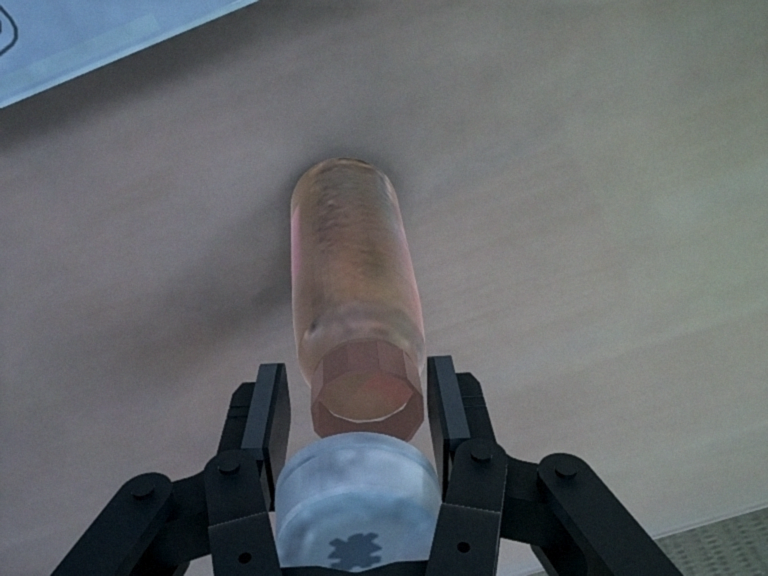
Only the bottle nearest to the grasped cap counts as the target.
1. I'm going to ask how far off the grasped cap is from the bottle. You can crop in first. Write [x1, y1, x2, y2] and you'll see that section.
[90, 176, 490, 576]
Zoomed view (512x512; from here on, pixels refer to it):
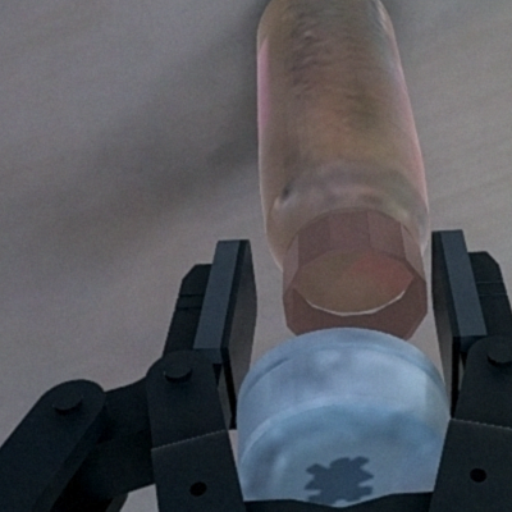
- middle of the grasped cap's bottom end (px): (342, 405)
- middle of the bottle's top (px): (356, 305)
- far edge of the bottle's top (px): (358, 359)
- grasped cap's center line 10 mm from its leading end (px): (344, 446)
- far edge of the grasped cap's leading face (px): (346, 474)
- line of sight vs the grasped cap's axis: 47.5 degrees
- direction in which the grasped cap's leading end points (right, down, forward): [-0.06, -0.51, 0.86]
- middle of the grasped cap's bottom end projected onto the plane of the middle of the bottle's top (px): (338, 282)
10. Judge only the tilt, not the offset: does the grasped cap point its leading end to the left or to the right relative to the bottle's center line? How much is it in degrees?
0.2 degrees right
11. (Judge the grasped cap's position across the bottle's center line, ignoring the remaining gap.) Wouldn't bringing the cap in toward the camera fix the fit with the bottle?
No
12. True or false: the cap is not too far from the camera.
True
